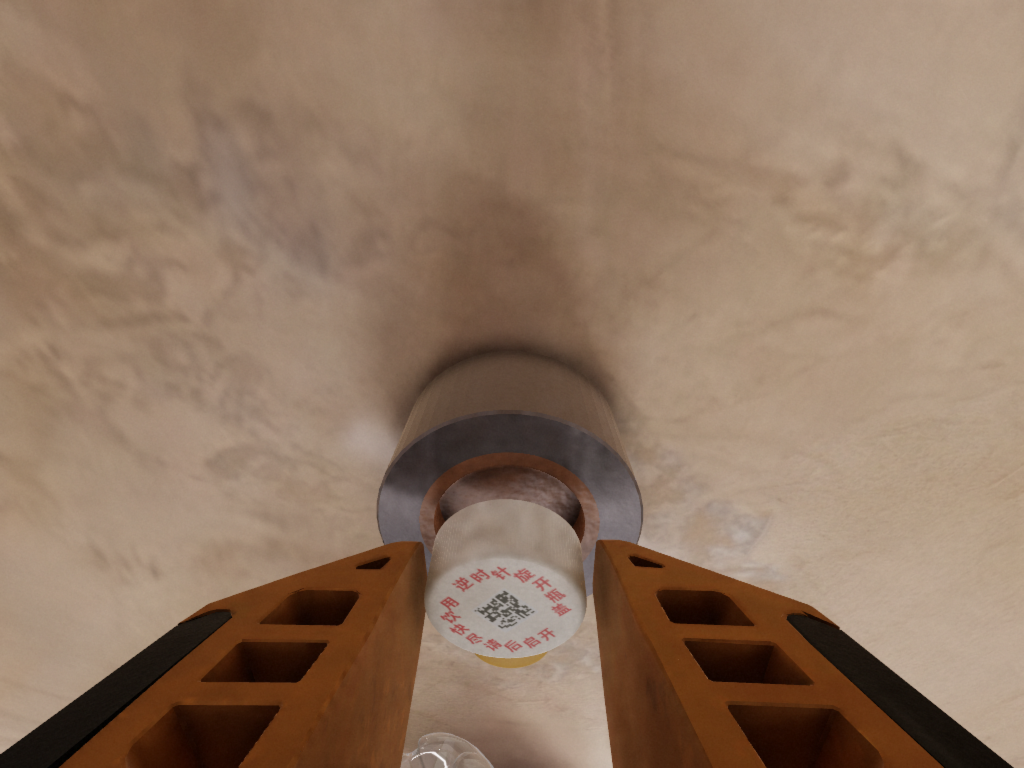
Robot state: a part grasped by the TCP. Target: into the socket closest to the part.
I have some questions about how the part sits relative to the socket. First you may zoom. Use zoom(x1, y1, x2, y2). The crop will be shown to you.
zoom(380, 380, 690, 690)
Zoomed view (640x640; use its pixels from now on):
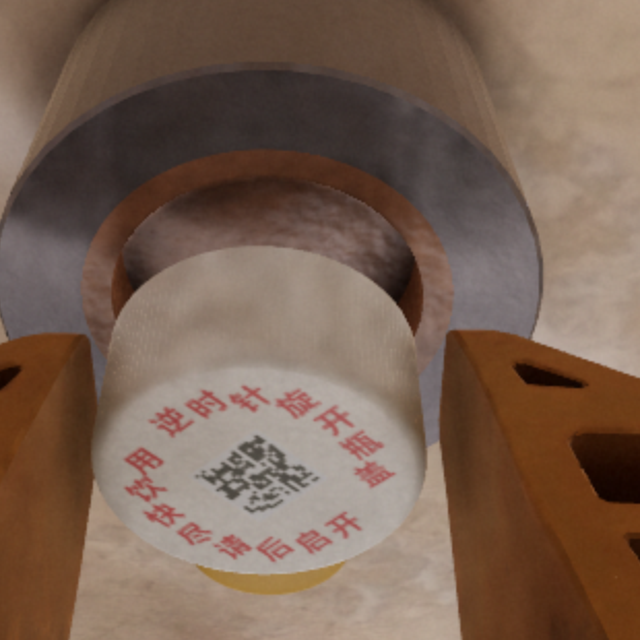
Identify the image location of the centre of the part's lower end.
(262, 361)
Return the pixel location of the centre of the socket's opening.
(266, 303)
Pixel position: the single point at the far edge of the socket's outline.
(263, 413)
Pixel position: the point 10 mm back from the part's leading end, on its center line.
(259, 449)
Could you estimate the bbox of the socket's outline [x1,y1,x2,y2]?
[111, 176, 422, 413]
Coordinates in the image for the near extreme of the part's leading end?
(266, 244)
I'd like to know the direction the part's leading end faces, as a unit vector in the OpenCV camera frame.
[0.03, -0.47, 0.88]
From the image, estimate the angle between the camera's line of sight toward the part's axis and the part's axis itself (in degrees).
48
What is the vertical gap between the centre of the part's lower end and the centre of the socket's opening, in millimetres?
9.7
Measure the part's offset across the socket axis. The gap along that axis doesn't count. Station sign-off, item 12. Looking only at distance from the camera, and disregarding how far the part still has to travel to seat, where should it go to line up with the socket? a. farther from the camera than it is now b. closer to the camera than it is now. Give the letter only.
a
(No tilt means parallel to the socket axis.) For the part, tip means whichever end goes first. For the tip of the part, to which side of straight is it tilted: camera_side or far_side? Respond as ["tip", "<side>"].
["tip", "camera_side"]
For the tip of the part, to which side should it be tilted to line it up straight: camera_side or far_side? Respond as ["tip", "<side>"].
["tip", "far_side"]
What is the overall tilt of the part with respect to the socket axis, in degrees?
2
